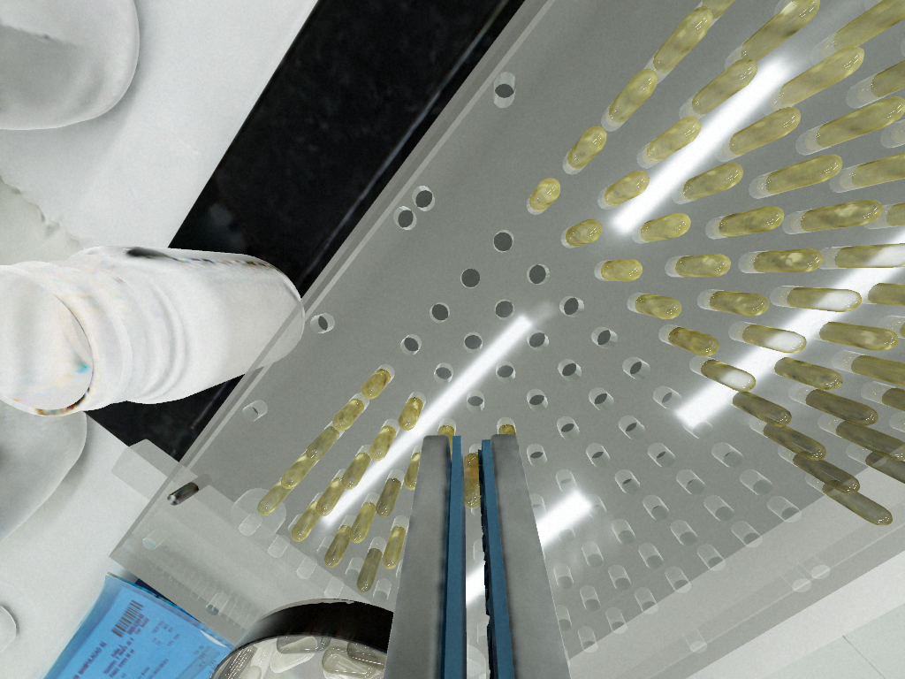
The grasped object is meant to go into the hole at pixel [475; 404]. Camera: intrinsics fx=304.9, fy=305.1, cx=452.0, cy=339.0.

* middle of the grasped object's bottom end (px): [472, 457]
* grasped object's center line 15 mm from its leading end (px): [472, 490]
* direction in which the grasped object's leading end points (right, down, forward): [0.08, -0.16, 0.98]
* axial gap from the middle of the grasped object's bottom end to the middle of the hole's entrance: 19 mm
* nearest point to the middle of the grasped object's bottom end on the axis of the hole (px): [474, 431]
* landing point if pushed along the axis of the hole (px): [473, 426]
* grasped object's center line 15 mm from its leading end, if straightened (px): [471, 493]

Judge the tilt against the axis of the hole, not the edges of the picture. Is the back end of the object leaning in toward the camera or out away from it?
toward

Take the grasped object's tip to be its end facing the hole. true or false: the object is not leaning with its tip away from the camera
false

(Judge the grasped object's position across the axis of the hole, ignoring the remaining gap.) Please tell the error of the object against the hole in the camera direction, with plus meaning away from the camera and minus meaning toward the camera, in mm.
+9 mm

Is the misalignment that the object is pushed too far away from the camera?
Yes

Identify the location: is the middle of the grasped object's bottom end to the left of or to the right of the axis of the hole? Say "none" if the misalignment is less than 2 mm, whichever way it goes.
none

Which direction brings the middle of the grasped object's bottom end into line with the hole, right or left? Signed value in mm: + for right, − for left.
0
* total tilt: 3°
